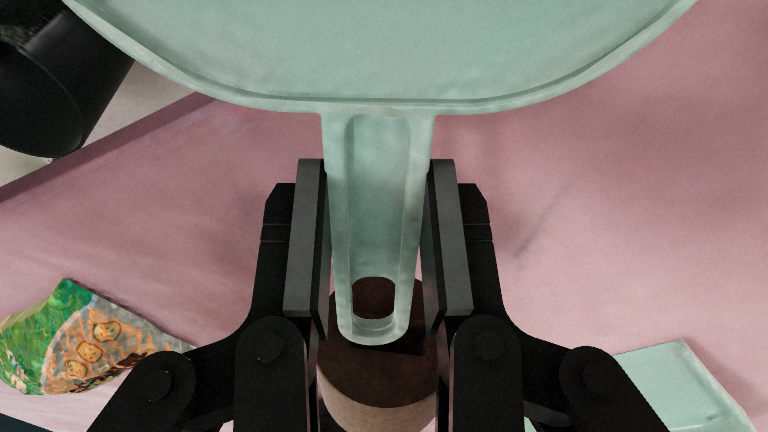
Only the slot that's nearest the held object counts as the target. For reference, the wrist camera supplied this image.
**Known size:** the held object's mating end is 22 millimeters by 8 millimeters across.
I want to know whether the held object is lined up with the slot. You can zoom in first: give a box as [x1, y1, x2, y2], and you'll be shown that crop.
[230, 82, 580, 432]
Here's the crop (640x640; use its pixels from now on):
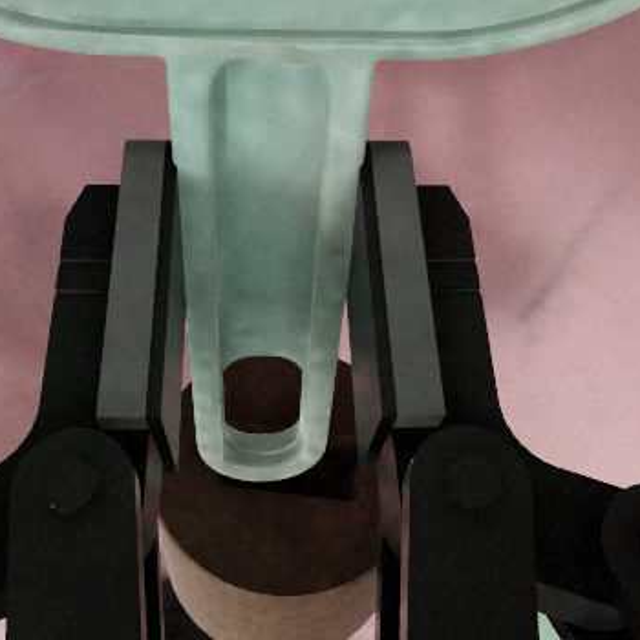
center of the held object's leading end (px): (260, 465)
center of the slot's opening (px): (285, 459)
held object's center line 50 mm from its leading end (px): (266, 240)
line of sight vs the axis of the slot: 26.0°
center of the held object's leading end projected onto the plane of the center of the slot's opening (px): (260, 469)
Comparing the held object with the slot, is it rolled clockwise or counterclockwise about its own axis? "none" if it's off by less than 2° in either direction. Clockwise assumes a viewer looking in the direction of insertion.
counterclockwise
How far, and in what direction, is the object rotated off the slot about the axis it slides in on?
8.5 degrees counterclockwise
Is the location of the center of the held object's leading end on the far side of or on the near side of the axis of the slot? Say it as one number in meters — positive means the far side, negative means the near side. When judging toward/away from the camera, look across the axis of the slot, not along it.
-0.0021
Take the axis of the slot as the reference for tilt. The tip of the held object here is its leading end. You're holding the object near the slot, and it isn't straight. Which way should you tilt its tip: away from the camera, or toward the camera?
away
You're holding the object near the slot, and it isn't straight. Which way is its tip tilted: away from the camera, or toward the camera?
toward
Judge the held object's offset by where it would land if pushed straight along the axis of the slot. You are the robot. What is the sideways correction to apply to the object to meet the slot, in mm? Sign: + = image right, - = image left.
+4.2 mm
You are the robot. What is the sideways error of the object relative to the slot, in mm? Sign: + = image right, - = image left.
-4.2 mm
